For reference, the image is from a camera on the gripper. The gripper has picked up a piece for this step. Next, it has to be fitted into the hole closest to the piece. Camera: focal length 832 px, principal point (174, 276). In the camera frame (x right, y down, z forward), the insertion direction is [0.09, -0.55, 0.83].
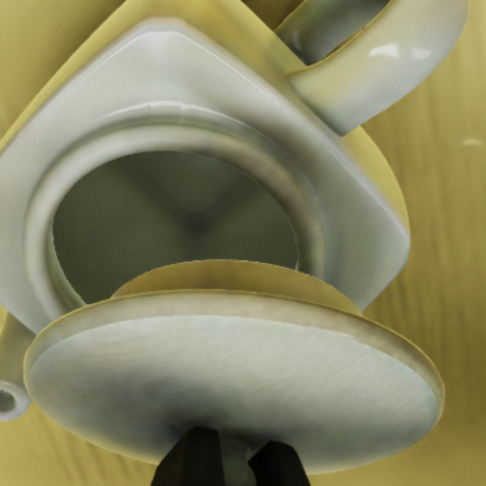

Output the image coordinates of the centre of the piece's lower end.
(233, 326)
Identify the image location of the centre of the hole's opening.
(169, 269)
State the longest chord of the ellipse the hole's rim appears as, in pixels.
261 px
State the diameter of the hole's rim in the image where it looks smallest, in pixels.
215 px
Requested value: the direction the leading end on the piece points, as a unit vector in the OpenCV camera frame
[0.10, -0.85, 0.51]
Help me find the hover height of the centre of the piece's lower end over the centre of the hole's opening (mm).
15 mm
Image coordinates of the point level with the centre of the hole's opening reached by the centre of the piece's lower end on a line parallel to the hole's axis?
(236, 269)
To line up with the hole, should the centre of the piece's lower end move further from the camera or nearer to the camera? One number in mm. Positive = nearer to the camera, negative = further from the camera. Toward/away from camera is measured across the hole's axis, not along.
-1
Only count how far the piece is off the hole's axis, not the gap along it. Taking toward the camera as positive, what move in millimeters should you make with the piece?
-1 mm
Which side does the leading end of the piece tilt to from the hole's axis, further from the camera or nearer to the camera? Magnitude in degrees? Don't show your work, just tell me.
Nearer, 25°
